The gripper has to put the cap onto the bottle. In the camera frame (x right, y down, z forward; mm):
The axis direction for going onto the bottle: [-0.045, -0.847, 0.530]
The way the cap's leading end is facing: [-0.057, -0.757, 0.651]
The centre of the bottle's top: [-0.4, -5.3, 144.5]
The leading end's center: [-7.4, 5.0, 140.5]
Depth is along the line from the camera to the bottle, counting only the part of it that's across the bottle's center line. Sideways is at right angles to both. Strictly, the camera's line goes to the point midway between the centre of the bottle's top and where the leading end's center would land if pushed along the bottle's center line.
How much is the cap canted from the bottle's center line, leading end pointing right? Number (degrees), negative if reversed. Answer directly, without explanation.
-1
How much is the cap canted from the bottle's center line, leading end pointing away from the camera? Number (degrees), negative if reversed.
9
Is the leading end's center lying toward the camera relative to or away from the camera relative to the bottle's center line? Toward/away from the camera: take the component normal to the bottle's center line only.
away
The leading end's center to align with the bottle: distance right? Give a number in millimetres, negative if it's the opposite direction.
7.5
